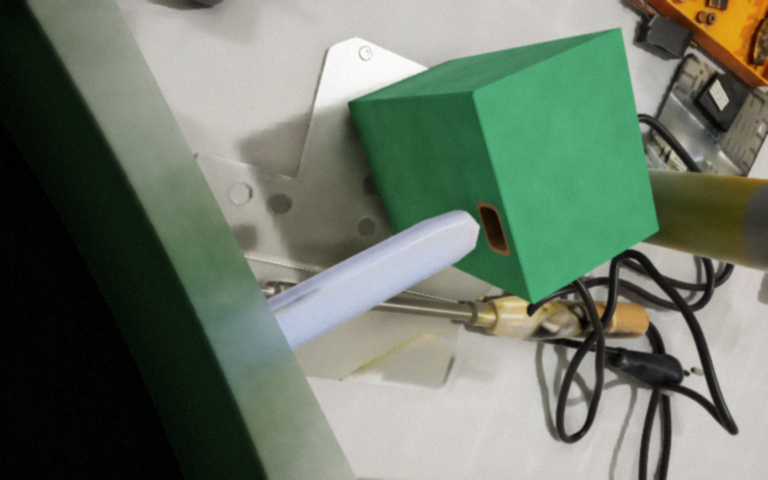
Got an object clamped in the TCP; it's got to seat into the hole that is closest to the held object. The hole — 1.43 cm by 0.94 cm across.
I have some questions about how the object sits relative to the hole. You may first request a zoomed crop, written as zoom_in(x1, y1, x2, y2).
zoom_in(290, 80, 550, 340)
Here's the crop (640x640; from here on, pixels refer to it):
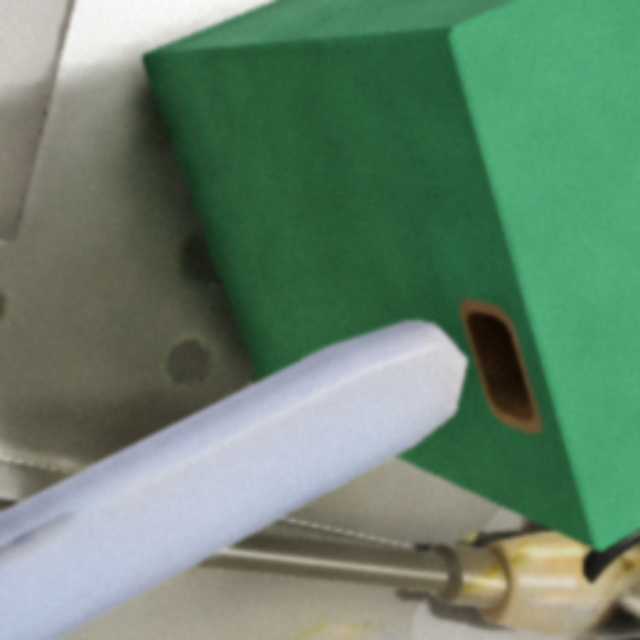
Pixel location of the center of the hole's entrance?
(500, 366)
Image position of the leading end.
(453, 348)
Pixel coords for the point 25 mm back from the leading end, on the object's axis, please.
(267, 447)
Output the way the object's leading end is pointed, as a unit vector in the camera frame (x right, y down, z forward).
[0.85, -0.44, 0.28]
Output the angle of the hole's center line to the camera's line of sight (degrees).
63.2
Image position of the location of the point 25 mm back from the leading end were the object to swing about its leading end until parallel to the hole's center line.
(266, 445)
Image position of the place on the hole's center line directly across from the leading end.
(443, 396)
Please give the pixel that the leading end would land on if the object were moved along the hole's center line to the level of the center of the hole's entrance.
(512, 318)
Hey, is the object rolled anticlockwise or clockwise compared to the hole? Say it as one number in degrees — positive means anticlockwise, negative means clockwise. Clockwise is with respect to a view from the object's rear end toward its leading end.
0.9
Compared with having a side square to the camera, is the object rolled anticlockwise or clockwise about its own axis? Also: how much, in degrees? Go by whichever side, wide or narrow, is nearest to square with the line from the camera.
22.4° clockwise
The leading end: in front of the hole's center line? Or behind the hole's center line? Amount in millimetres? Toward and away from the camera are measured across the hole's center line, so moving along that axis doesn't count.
8.4 mm in front
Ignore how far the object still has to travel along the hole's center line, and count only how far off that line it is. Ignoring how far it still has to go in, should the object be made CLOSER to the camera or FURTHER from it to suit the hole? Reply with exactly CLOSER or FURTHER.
FURTHER
